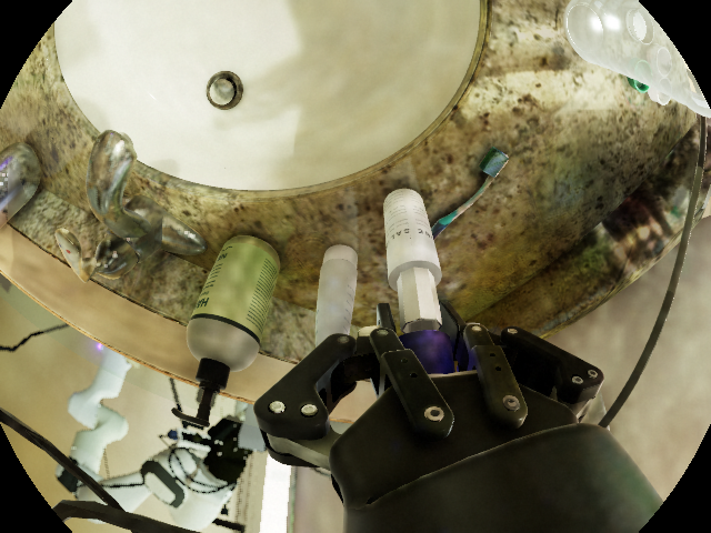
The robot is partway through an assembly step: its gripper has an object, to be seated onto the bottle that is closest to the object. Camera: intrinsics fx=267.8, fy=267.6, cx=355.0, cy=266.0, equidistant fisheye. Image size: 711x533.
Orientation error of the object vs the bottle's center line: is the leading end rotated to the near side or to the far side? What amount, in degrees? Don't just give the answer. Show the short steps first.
If it were straight, the object would be seen about 65° from end-on
It's seen about 65° from end-on
Its back end leans 65 - 65 = 0°
=> 0°
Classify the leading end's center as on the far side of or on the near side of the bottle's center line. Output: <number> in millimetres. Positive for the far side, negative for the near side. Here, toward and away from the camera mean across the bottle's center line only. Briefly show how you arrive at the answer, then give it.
Leading end at (419, 344), bottle at (421, 328)
Gap along the axis ≈ 6.6 mm
Pushed straight on, it lands at (418, 334)
Its miss has a component of 5.3 px to the far side
Scale that way ≈ 0.8 px/mm
Offset = 5.3 / 0.8 = 6.6 mm
=> 6.6
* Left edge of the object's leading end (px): (389, 348)
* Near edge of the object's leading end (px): (418, 329)
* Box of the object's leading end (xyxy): [389, 329, 450, 356]
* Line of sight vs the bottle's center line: 62°
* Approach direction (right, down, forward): [0.03, -0.74, 0.67]
